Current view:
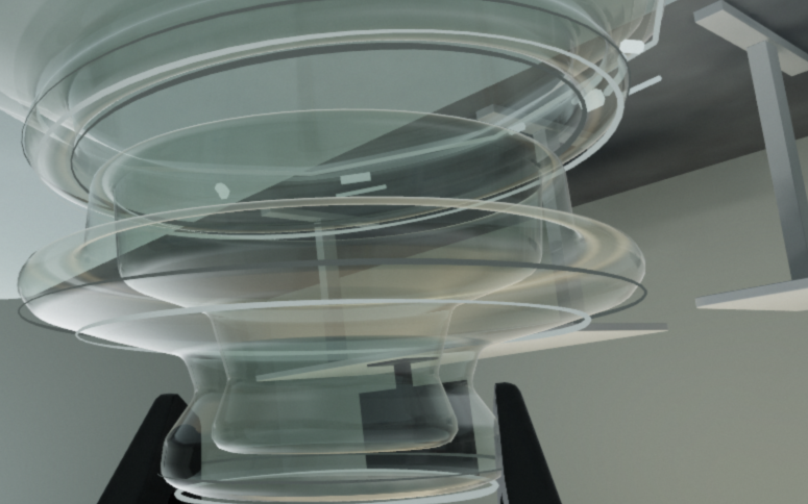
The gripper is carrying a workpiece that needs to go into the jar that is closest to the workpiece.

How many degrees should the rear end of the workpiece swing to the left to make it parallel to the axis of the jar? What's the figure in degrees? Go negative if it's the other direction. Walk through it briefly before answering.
Leading end at (326, 191)
30 mm back along its center line: (332, 369)
If it were straight, that would be at (345, 369)
The difference has a component of 12.6 px to the left
At about 6.13 px/mm, that's 12.6 / 6.13 = 2.1 mm
Its rear end leans asin(2.1 / 30) = 4° that way, so its leading end points to the right
So: -4

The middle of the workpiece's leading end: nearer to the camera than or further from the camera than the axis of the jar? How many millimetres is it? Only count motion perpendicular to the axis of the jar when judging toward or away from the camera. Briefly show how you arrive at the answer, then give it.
Leading end at (326, 191), jar at (325, 165)
Gap along the axis ≈ 4.0 mm
Pushed straight in, it lands at (324, 169)
Its miss has a component of 3.5 px further from the camera
Scale that way ≈ 1.87 px/mm
Offset = 3.5 / 1.87 = 1.9 mm
So: Further, 1.9 mm

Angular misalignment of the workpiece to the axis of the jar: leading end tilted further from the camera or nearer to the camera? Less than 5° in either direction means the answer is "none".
none
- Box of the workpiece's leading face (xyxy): [90, 104, 563, 239]
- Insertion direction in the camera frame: [-0.10, -0.98, 0.15]
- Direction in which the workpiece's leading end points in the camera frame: [-0.03, -0.99, 0.14]
